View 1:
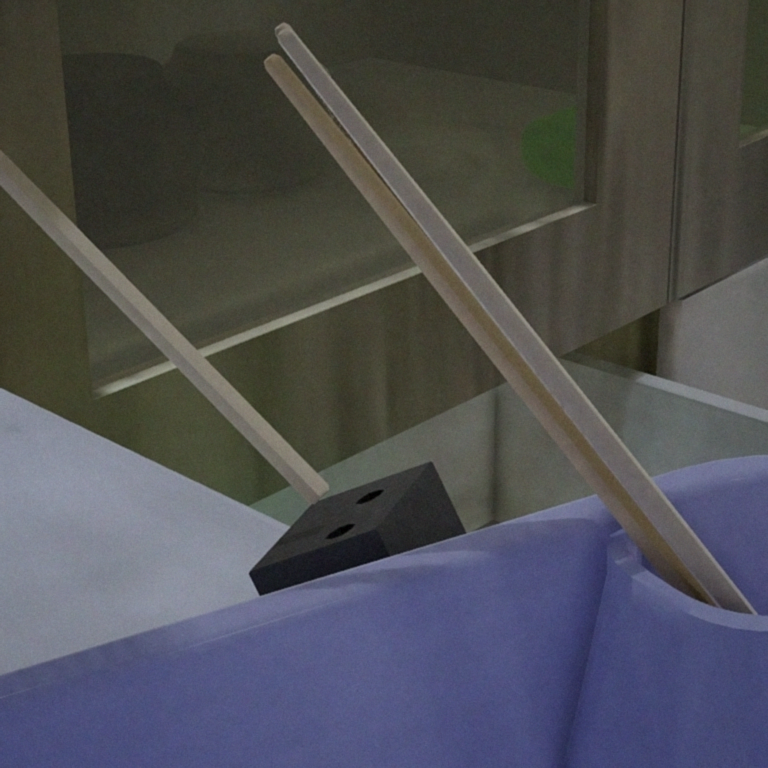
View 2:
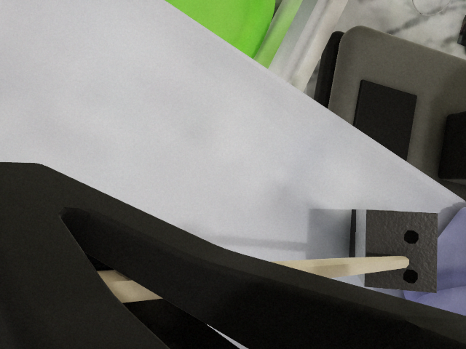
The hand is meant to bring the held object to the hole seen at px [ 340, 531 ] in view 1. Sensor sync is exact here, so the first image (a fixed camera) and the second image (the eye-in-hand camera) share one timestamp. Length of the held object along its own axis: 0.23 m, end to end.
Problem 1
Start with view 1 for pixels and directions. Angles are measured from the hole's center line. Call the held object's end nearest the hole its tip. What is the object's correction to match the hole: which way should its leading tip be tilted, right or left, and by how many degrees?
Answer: Left, 18 degrees
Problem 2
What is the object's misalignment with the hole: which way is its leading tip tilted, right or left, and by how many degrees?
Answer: Right, 18 degrees
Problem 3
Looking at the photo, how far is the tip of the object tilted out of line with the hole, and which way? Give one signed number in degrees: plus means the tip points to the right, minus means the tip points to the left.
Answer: 18°
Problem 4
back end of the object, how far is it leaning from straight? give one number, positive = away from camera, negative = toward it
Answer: +15°
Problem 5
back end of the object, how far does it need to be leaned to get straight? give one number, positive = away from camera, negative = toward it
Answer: -15°
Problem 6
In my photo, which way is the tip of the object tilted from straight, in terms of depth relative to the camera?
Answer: Toward the camera
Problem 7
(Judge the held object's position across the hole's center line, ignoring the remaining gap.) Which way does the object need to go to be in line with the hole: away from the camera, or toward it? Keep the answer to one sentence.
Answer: It needs to go toward the camera.
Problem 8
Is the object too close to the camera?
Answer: No.
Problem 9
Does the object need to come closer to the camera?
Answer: Yes.
